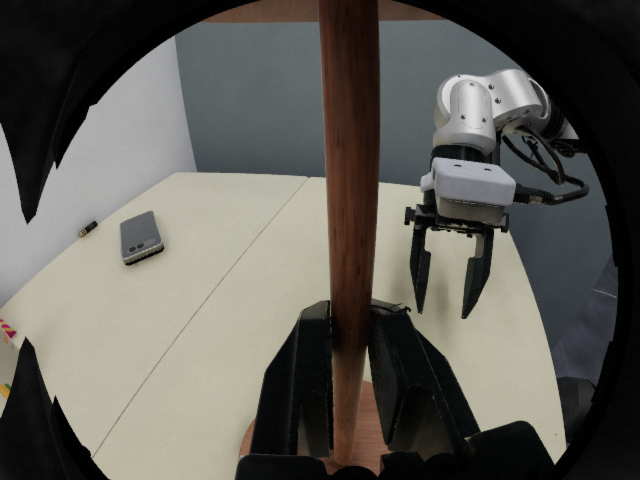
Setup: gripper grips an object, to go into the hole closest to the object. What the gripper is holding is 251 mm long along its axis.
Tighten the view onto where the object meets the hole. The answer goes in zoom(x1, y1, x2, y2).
zoom(290, 380, 390, 480)
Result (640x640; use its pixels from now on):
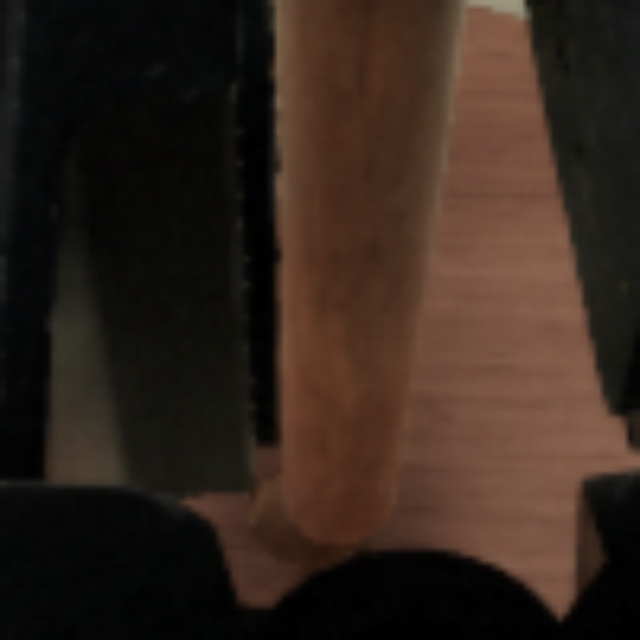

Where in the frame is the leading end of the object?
x=340, y=498

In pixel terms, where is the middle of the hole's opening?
x=308, y=514

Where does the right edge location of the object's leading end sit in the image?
x=395, y=495

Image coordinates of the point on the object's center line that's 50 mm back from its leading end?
x=350, y=351

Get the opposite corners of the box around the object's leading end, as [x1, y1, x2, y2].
[285, 450, 394, 546]

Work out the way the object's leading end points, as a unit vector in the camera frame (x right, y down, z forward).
[0.05, 0.85, 0.52]

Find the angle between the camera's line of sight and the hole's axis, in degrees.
12.9°

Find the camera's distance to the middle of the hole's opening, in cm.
22.7 cm

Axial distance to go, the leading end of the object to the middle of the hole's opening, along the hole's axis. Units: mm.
Can't tell exactly when looking along the axis: about 0 to 11 mm. A look from the side would help.

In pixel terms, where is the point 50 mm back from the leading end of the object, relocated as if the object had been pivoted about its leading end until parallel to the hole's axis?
x=350, y=374

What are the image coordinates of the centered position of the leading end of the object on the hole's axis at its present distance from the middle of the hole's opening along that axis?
x=308, y=509

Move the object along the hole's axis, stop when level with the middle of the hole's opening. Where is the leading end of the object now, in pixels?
x=339, y=503

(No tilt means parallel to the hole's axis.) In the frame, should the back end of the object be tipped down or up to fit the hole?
down

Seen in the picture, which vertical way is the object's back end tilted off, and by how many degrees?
Up, 2.7°

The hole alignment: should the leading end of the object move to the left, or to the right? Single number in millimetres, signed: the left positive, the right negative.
+3.5

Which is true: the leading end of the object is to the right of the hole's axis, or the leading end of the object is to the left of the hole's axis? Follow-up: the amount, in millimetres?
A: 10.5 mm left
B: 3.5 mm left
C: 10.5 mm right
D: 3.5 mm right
D

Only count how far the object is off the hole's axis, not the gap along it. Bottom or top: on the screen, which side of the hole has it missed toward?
top
